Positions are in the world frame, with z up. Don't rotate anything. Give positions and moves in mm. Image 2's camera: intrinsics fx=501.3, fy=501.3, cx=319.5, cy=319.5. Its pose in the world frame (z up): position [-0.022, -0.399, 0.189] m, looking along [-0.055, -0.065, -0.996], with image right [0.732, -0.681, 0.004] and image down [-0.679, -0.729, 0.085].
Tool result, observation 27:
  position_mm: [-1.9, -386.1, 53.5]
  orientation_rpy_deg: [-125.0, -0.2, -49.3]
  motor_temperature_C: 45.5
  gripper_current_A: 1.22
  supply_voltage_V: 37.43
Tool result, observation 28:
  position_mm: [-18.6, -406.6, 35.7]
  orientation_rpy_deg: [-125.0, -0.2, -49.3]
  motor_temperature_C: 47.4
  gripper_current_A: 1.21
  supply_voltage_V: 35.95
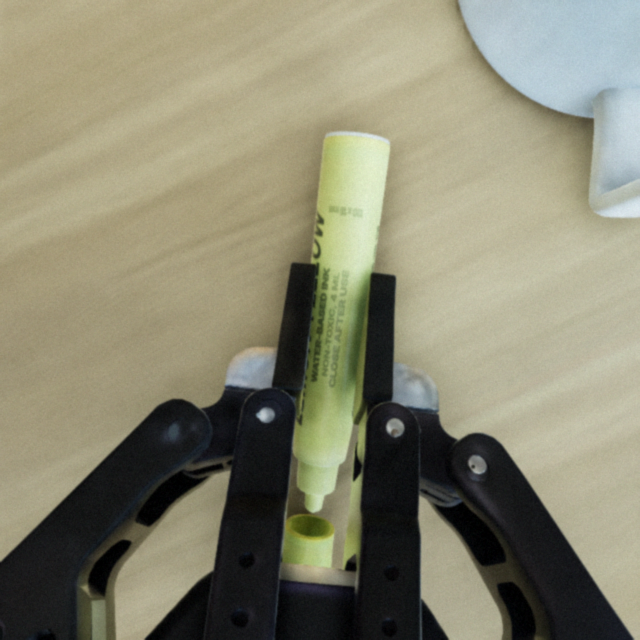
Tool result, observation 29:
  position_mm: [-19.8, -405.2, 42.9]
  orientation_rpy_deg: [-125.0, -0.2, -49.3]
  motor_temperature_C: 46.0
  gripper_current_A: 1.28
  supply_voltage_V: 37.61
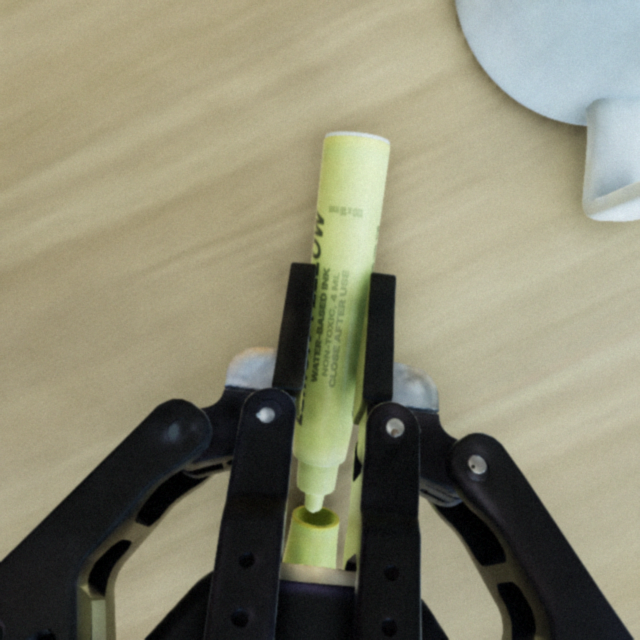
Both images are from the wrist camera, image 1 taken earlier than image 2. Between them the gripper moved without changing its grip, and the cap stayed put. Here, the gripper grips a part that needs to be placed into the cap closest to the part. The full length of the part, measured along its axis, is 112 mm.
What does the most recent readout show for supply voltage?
37.61 V
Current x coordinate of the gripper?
-19.8 mm
